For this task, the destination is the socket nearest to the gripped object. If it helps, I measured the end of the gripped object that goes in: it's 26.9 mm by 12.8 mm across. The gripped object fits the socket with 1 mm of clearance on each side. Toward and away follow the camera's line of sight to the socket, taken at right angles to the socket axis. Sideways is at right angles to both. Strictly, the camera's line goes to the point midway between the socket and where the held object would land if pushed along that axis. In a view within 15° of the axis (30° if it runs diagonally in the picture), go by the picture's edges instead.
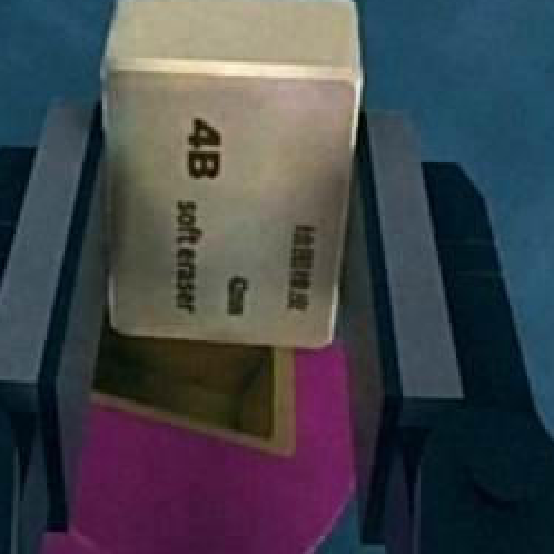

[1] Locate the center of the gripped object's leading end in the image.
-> [224, 303]

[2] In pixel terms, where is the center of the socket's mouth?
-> [176, 363]

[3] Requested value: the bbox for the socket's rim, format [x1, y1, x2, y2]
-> [66, 289, 274, 441]

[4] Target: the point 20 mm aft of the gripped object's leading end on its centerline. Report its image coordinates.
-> [226, 189]

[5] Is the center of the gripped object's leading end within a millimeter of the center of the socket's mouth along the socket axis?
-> No

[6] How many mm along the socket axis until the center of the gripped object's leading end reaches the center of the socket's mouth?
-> 18.9 mm

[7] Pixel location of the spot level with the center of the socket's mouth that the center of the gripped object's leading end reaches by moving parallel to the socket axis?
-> [173, 393]

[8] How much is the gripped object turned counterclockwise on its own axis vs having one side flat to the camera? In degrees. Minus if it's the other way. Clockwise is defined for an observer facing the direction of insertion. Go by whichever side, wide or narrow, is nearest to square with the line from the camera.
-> -2

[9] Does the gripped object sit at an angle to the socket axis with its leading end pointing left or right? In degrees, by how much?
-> 18° right

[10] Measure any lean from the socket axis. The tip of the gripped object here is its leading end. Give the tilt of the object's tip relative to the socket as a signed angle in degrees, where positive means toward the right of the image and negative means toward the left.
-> +18°

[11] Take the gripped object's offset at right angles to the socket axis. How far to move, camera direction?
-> 4.3 mm away from the camera.

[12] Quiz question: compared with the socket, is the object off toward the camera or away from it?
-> Toward it

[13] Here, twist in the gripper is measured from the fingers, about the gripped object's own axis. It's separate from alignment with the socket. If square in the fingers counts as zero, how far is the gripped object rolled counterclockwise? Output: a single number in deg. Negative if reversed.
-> -1

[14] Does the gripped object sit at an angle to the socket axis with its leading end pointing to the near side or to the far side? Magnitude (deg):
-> 9° to the far side

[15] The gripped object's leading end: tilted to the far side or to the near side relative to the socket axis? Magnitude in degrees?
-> 9° to the far side

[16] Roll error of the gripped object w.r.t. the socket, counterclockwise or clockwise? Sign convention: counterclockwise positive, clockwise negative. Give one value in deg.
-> 0
